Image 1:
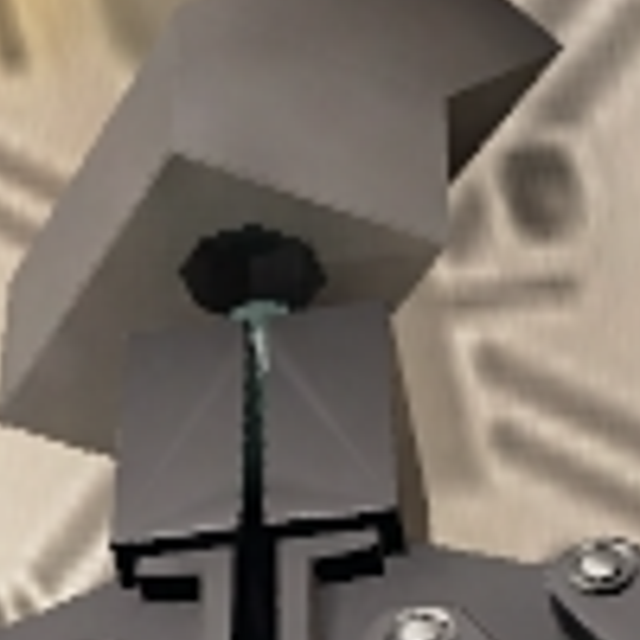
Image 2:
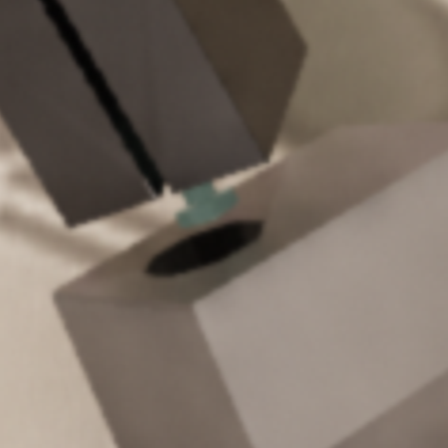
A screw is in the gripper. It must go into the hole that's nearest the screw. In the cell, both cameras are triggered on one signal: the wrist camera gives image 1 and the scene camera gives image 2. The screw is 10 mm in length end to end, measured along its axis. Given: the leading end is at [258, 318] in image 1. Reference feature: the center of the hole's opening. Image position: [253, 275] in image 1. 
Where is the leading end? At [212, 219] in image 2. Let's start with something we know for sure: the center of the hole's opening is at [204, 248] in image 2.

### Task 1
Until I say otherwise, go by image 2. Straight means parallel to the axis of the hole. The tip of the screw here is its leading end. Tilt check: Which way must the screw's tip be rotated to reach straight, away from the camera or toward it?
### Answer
The tip must be rotated 7.9° away from the camera.
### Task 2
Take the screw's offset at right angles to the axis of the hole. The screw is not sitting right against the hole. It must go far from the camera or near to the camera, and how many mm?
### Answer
Near to the camera, by 3 mm.
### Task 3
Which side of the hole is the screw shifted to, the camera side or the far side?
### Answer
The far side, 3 mm.
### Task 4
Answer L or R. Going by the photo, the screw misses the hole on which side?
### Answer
R
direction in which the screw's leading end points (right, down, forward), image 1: [-0.10, -0.74, 0.67]
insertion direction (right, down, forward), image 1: [0.04, -0.69, 0.72]
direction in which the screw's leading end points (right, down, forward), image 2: [0.44, 0.89, -0.09]
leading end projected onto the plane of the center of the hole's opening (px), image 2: [218, 232]
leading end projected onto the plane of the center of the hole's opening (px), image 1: [258, 306]
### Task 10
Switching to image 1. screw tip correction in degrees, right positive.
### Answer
7.8
